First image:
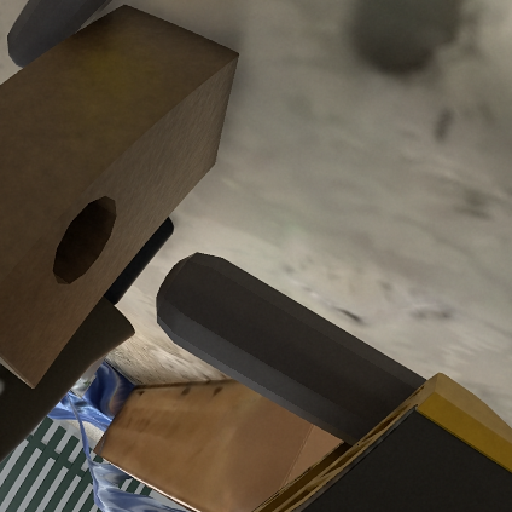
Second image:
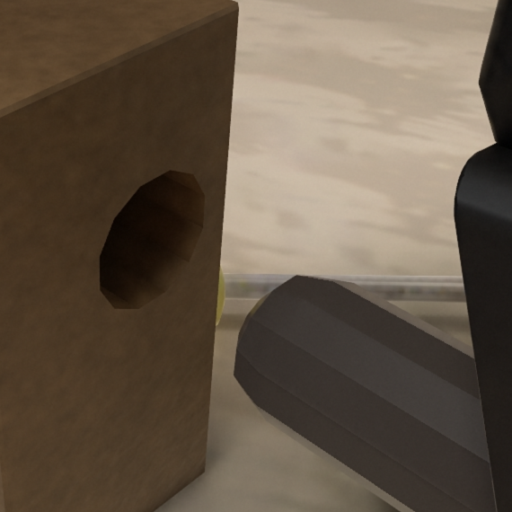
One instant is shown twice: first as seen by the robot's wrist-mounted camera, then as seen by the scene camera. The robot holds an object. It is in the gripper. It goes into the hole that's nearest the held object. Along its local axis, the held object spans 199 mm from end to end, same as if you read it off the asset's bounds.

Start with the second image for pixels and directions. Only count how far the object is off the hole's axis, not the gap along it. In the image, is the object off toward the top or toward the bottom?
Bottom

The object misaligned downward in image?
Yes

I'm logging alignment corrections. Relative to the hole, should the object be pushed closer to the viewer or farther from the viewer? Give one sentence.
It should be pushed closer to the viewer.

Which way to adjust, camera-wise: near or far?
Near.
